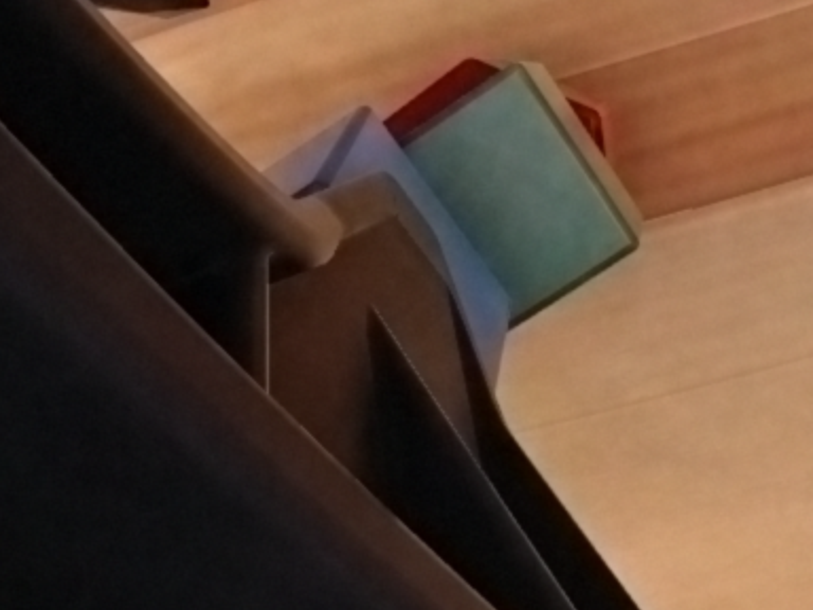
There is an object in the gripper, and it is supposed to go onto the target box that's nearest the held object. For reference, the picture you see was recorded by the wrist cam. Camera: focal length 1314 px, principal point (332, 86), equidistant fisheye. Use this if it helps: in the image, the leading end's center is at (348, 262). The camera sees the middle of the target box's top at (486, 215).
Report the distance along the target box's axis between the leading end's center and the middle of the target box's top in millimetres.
Hard to tell from nearly end-on: probably 1 to 19 mm. A look from the side would settle it.
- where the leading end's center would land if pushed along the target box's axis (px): (370, 248)
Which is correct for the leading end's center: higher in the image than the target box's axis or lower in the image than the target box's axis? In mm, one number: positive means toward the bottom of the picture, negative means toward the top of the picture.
+4.7
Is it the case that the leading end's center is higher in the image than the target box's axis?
no
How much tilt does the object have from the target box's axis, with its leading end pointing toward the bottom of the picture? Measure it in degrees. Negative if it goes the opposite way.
-15
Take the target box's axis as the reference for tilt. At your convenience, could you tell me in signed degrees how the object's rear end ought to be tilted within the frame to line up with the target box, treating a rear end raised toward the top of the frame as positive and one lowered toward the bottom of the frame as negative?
+15°
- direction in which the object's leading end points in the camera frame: [0.19, -0.27, 0.94]
